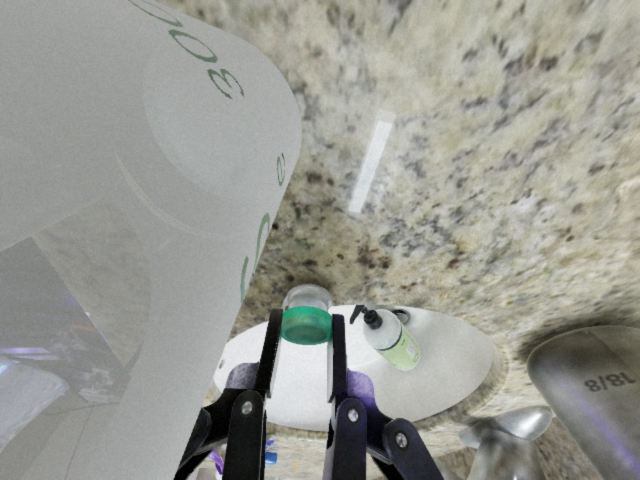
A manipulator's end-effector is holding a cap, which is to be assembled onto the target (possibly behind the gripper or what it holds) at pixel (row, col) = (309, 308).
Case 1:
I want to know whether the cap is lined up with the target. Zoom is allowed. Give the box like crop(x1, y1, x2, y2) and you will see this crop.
crop(260, 240, 360, 340)
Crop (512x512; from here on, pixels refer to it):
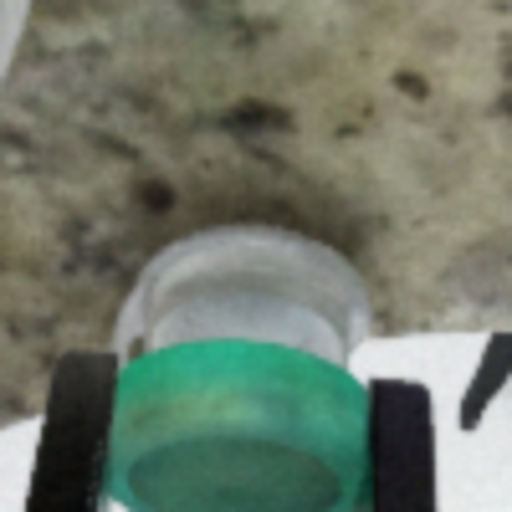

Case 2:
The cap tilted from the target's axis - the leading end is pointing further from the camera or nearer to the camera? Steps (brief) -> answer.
If it were straight, the cap would be seen about 57° from end-on
It's seen about 63° from end-on
Its tail end leans 63 - 57 = 6° further from the camera, so its leading end points nearer to the camera
So: nearer

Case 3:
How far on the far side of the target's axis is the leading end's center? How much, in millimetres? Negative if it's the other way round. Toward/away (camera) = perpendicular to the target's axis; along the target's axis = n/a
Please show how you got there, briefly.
Leading end at (240, 407), target at (246, 354)
Gap along the axis ≈ 12.4 mm
Pushed straight on, it lands at (249, 318)
Its miss has a component of 36.1 px nearer to the camera
Scale that way ≈ 4.92 px/mm
Offset = 36.1 / 4.92 = 7.3 mm
So: -7.3

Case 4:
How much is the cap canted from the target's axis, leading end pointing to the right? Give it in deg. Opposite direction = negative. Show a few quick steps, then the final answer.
Leading end at (240, 407)
10 mm back along its center line: (233, 495)
If it were straight, that would be at (233, 489)
The difference has a component of 1.2 px to the right
At about 9.24 px/mm, that's 1.2 / 9.24 = 0.1 mm
Its tail end leans asin(0.1 / 10) = 1° that way, so its leading end points to the left
So: -1

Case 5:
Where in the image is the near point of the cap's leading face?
(247, 338)

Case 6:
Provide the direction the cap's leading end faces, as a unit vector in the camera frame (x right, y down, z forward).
[0.03, -0.68, 0.73]

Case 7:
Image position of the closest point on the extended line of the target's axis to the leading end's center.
(238, 443)
